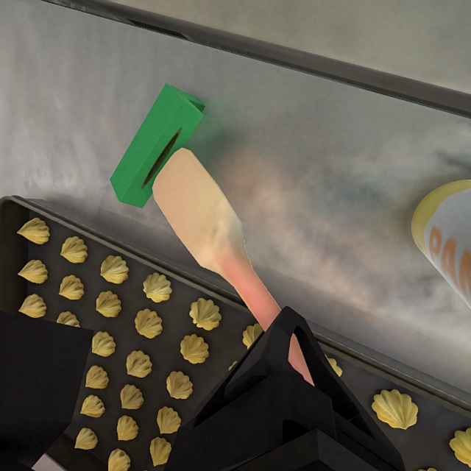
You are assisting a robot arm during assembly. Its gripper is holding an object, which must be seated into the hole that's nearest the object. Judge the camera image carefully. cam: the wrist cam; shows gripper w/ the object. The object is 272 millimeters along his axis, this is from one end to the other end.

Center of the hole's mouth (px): [160, 159]
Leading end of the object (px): [164, 165]
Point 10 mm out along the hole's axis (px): [165, 166]
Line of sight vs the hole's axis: 35°
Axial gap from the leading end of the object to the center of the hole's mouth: 3.9 mm
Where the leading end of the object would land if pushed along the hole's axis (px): [163, 163]
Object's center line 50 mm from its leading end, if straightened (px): [190, 203]
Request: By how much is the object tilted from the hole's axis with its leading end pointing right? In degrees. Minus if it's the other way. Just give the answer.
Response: -1
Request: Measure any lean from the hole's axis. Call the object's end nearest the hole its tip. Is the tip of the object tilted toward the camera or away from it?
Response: toward
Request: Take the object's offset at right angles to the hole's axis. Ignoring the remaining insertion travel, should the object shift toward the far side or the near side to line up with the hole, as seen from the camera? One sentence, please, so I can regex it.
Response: It should shift toward the near side.
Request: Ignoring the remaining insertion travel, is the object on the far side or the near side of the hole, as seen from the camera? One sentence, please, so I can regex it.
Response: It is on the far side.
